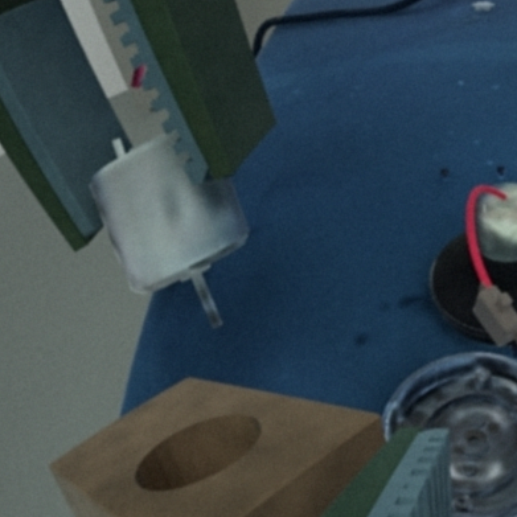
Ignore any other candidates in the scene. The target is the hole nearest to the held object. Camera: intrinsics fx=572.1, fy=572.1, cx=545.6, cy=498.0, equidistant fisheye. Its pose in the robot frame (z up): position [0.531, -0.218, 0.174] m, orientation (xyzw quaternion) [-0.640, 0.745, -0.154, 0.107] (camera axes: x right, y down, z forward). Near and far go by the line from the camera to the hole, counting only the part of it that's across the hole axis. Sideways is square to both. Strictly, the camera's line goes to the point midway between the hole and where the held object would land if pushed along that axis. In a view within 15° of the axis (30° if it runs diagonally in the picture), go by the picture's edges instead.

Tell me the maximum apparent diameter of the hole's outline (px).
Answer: 138

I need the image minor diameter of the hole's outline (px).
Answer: 55

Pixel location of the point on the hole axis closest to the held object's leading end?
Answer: (163, 355)

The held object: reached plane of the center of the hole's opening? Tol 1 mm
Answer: no

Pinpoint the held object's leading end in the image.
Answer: (217, 325)

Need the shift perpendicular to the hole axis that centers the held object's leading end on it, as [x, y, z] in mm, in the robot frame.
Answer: [-9.9, 6.4, 6.4]

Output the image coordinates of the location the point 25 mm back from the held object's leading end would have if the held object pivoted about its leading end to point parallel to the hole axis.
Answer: (187, 197)

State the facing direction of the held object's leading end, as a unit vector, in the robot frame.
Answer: [-0.49, -0.13, -0.86]

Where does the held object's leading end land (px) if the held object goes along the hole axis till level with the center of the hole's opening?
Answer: (244, 414)

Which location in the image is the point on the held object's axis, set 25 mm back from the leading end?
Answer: (168, 204)

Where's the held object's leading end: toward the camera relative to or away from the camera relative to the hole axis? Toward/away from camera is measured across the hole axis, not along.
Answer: away

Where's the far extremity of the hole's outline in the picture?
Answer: (191, 425)

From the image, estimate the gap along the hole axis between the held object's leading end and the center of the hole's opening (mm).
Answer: 19.0

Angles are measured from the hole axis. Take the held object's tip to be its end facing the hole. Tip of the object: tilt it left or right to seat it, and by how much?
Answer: Left by 8°

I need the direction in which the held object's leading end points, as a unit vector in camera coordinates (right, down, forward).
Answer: [0.17, 0.75, 0.64]

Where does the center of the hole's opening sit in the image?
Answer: (196, 449)
